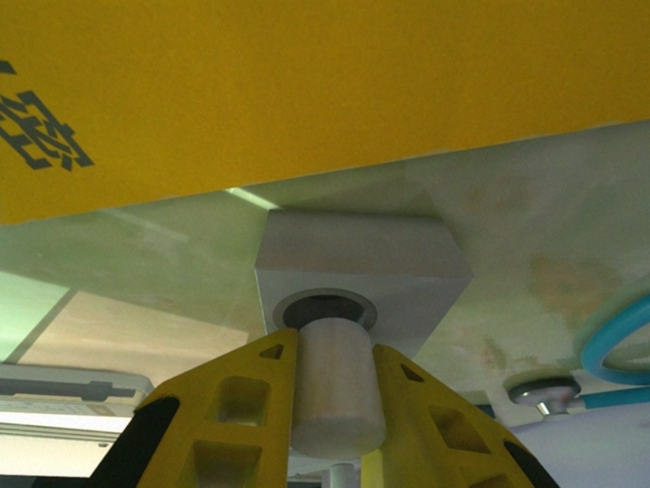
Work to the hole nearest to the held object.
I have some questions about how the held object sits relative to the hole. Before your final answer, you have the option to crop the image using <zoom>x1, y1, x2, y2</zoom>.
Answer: <zoom>190, 200, 470, 480</zoom>
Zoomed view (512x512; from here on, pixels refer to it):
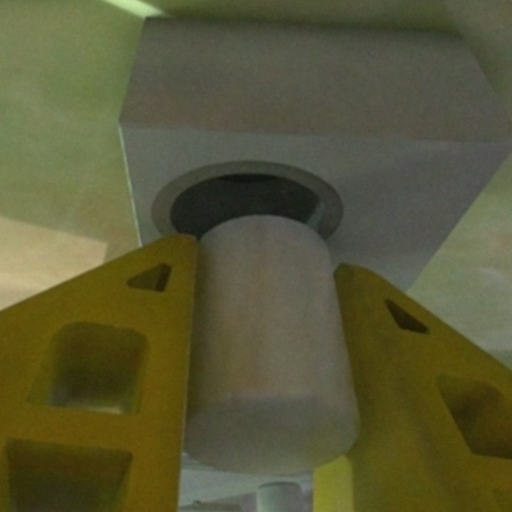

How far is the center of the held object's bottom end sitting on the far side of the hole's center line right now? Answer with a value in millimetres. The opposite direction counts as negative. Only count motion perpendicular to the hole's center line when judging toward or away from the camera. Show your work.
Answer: Leading end at (260, 262), hole at (247, 218)
Gap along the axis ≈ 3.1 mm
Pushed straight in, it lands at (260, 245)
Its miss has a component of 27.5 px further from the camera
Scale that way ≈ 2.91 px/mm
Offset = 27.5 / 2.91 = 9.5 mm
So: 9.5

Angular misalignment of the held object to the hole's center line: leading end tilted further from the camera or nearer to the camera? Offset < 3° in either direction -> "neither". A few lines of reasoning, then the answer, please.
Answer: If it were straight, the held object would be seen about 65° from end-on
It's seen about 54° from end-on
Its rear end leans 65 - 54 = 11° nearer to the camera, so its leading end points further from the camera
So: Further

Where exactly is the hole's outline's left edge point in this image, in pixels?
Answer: (170, 220)

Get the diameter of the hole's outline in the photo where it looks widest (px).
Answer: 155 px

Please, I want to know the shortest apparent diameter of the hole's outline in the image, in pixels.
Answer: 82 px

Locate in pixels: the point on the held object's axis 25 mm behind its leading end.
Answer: (266, 432)

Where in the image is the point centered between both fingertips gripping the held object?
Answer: (259, 268)

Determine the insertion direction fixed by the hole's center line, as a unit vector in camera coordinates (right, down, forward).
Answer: [-0.01, -0.68, 0.73]

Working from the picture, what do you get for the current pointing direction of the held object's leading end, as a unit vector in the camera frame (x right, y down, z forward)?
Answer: [-0.01, -0.53, 0.85]

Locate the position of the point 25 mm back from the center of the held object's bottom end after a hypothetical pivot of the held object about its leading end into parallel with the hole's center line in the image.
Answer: (266, 443)
